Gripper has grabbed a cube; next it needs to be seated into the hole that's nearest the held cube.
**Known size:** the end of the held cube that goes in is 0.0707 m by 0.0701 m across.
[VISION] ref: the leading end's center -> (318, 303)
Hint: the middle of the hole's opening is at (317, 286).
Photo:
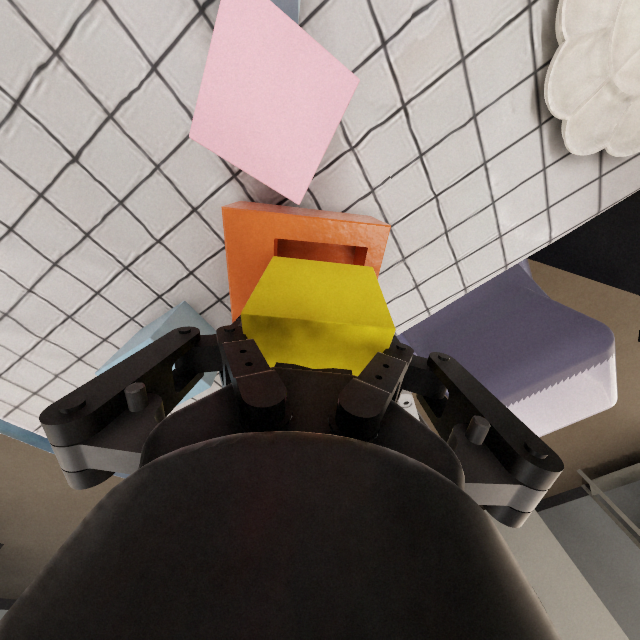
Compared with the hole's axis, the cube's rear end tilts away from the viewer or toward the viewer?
away

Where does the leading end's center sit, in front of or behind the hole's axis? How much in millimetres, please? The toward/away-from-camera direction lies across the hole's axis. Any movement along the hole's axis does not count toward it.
behind, 7.5 mm

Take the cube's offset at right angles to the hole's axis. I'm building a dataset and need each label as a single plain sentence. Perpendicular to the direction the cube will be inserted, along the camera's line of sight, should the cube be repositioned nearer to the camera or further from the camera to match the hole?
It should be repositioned nearer to the camera.

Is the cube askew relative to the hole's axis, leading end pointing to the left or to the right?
right

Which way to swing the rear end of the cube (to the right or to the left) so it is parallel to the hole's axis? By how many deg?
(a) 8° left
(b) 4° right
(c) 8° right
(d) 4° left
c

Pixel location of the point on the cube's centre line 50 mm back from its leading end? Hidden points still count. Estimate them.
(314, 346)

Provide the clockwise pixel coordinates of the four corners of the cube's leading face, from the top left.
(272, 255), (373, 266), (354, 340), (274, 332)

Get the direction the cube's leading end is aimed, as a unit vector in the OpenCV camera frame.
[0.04, -0.59, 0.81]

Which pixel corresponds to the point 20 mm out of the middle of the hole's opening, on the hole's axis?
(319, 297)

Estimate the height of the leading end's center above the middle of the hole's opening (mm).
15.1 mm

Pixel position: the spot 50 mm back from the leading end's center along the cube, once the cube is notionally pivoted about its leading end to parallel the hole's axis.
(325, 340)

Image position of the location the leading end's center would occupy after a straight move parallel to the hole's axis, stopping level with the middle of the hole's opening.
(317, 295)

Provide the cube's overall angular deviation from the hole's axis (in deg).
9°
